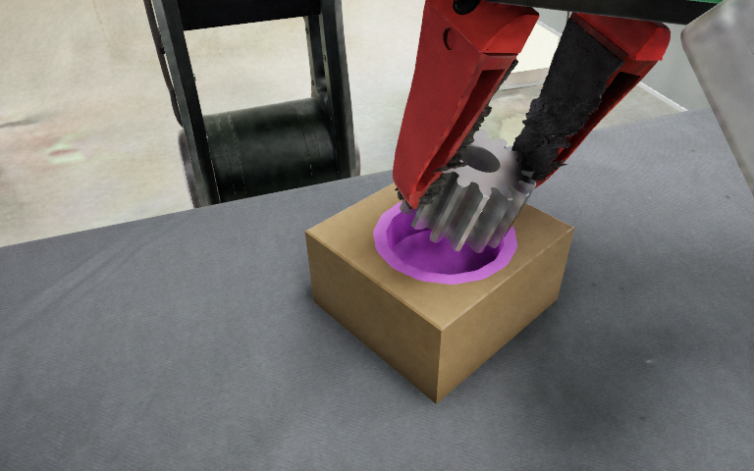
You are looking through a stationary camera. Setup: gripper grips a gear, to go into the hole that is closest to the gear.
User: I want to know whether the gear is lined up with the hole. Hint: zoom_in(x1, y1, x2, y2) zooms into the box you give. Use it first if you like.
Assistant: zoom_in(300, 50, 560, 310)
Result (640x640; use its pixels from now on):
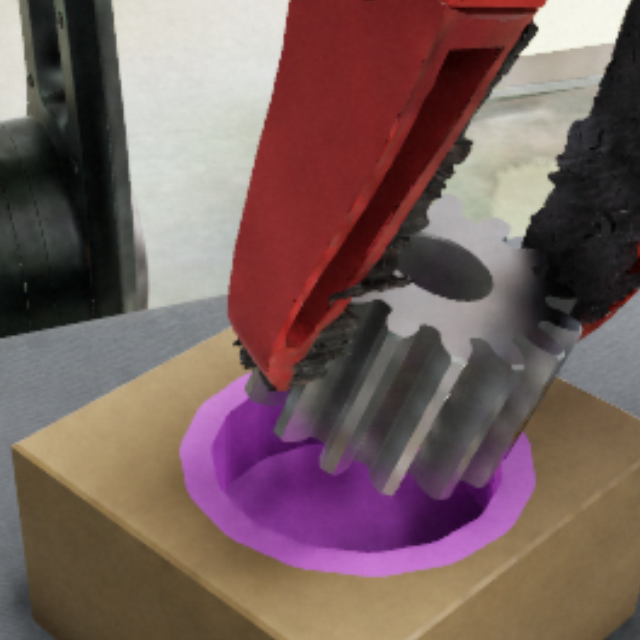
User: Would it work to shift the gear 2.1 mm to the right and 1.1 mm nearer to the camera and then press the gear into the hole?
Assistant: No. That move goes the wrong way. Swing the gear's rear end 18° to the left, pivoting on its lower end. Shift the gear 2.1 mm to the left and 1.1 mm nearer to the camera. Then push it straight in.
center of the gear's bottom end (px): (373, 398)
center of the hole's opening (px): (355, 454)
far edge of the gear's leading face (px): (379, 319)
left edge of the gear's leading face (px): (238, 354)
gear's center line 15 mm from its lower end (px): (412, 321)
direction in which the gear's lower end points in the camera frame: [-0.29, 0.71, 0.64]
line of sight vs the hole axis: 51°
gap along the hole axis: 10.0 mm
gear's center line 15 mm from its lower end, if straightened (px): (380, 314)
